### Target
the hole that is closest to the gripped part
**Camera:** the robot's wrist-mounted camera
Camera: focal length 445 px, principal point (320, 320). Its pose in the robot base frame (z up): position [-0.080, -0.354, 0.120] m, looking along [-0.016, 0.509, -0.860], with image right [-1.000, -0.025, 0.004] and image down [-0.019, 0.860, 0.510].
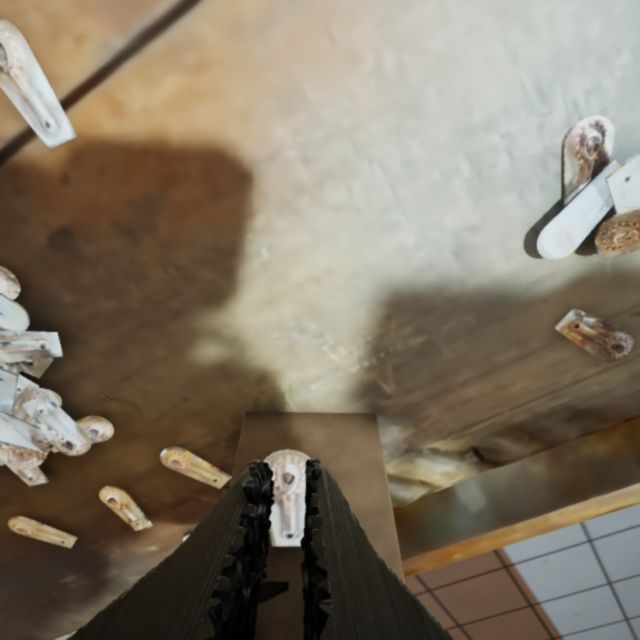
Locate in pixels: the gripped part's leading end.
(290, 545)
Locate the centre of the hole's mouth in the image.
(257, 592)
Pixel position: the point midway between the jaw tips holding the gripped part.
(288, 486)
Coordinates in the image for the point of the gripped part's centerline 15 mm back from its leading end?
(288, 497)
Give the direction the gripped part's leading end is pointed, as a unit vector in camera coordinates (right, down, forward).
[-0.01, 0.91, 0.42]
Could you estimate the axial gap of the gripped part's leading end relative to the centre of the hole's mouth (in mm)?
10 mm
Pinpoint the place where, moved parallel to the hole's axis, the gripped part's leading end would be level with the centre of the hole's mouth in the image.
(290, 570)
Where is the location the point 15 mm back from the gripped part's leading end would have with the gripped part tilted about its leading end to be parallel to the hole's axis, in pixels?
(289, 503)
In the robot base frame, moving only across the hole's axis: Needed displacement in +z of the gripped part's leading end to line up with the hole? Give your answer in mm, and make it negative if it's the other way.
5
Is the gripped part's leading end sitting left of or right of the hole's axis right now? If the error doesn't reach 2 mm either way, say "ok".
right
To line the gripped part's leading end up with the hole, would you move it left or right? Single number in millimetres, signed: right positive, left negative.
-8
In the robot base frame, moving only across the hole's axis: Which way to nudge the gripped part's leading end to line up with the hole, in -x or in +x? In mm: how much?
+x, 7 mm
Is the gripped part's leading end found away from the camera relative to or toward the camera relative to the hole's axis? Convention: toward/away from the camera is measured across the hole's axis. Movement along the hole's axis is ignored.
away
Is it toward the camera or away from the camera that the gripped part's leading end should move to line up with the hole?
toward
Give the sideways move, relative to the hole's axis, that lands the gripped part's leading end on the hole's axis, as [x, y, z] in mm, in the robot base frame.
[7.4, 0.0, 5.3]
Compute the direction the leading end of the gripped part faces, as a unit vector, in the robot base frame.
[-0.01, 0.99, 0.10]
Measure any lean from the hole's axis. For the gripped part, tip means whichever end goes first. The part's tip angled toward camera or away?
toward
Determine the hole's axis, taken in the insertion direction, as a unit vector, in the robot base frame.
[0.00, 1.00, 0.00]
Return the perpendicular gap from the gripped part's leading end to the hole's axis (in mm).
9 mm
